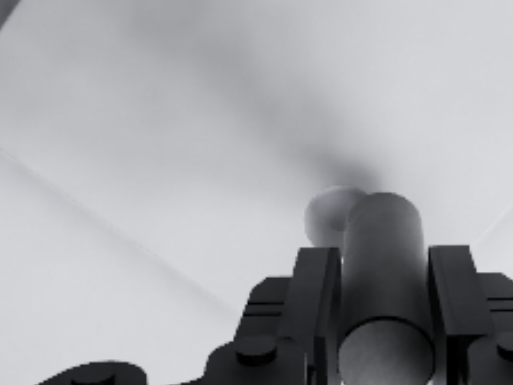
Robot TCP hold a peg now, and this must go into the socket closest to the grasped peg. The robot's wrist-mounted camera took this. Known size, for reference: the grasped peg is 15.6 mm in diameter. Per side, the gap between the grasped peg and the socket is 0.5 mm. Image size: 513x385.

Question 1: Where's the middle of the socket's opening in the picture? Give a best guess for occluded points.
[342, 222]
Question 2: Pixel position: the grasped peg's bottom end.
[383, 226]
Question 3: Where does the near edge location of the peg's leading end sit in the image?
[386, 190]
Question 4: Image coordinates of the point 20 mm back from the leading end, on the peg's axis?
[384, 272]
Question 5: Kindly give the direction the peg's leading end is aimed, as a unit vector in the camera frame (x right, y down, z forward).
[0.01, -0.35, 0.94]
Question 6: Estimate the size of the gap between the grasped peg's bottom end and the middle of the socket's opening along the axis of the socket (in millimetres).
10 mm
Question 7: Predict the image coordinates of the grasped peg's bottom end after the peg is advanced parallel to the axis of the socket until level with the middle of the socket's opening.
[383, 206]
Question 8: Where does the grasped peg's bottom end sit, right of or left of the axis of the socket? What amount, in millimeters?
Right, 9 mm
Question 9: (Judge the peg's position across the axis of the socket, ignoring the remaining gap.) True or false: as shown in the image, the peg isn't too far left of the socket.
True
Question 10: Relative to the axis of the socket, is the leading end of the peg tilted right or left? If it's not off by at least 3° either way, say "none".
none
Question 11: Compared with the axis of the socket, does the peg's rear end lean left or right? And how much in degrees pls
0°
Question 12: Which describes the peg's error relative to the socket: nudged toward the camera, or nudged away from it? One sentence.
It's nudged toward the camera.
